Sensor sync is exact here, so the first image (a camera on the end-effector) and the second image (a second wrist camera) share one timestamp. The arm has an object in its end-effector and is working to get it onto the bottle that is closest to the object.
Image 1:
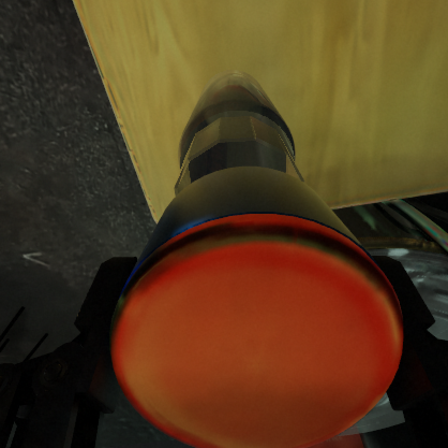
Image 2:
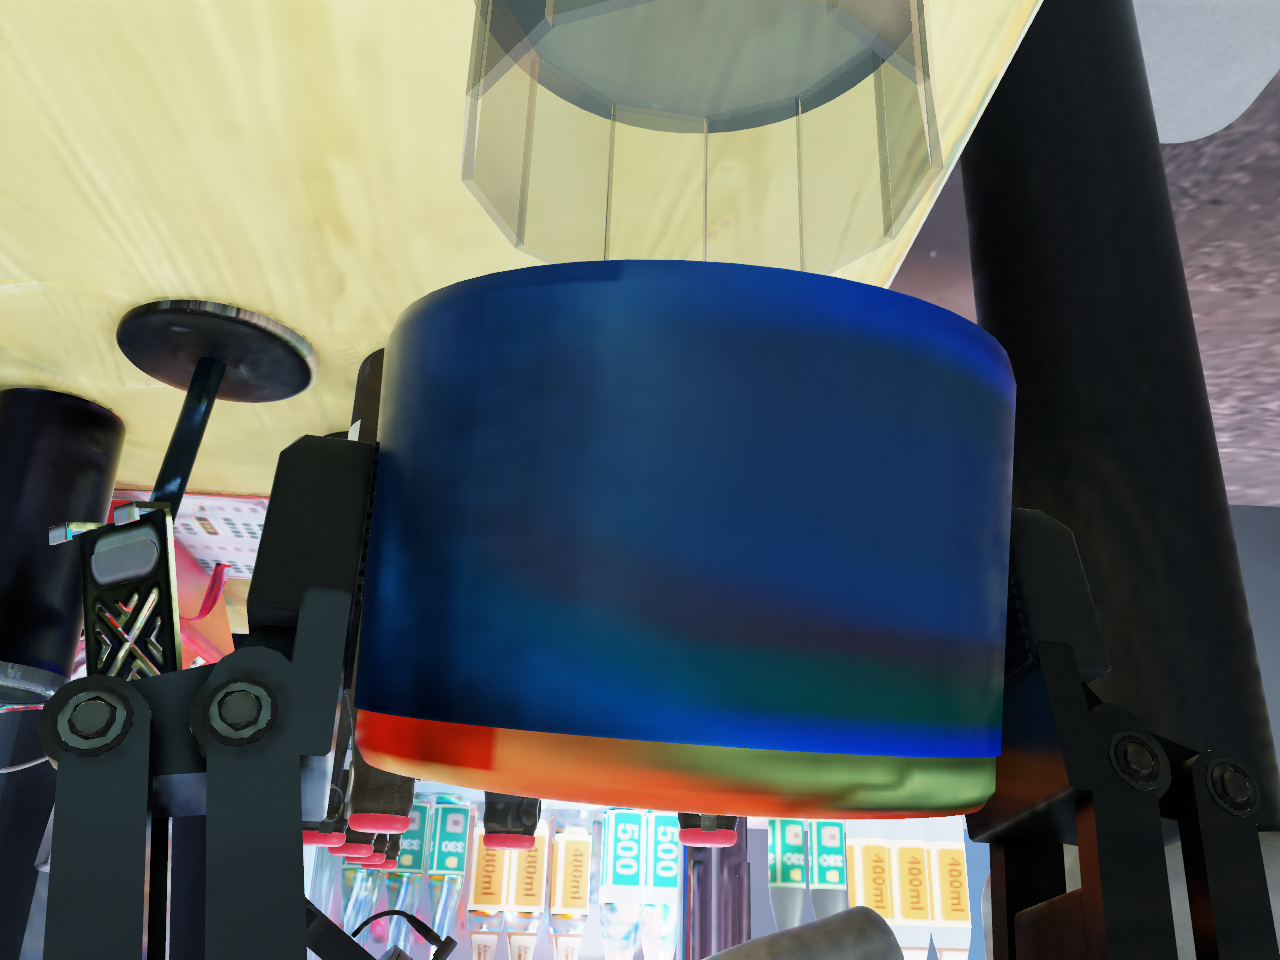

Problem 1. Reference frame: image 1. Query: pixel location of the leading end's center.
(246, 254)

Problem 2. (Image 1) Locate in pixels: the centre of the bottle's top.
(239, 199)

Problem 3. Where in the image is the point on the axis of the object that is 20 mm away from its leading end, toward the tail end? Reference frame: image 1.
(250, 293)

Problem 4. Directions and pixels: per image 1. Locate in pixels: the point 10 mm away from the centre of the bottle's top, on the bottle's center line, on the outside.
(240, 212)

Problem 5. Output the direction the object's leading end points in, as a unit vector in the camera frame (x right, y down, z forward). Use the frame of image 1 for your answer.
[-0.02, -0.30, 0.95]

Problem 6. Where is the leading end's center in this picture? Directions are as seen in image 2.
(695, 374)

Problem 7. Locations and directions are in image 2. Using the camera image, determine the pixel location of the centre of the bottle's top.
(698, 174)

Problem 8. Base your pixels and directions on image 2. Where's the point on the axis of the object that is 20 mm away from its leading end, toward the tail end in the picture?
(683, 565)

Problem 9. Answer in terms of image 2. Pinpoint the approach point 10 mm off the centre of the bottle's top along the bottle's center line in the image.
(697, 245)

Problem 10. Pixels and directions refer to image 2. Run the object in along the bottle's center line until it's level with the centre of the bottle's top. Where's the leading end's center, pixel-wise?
(698, 148)

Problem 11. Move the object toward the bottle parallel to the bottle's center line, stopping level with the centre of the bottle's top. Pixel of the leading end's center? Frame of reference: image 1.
(242, 207)

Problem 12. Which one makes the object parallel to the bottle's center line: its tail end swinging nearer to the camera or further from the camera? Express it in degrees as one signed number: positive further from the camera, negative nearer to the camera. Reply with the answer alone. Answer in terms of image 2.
-12

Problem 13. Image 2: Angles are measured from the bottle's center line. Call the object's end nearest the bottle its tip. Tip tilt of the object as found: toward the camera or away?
As found, the tip is tilted 12° toward the camera.

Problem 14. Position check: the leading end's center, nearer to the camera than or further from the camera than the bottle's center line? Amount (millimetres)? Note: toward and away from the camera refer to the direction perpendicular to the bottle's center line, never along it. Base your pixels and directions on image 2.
Nearer, 4.6 mm

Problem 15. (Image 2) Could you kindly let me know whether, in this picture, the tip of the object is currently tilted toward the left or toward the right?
The tip is tilted toward the right.

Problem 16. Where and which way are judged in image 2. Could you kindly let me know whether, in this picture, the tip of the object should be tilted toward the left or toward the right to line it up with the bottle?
The tip should be tilted toward the left.
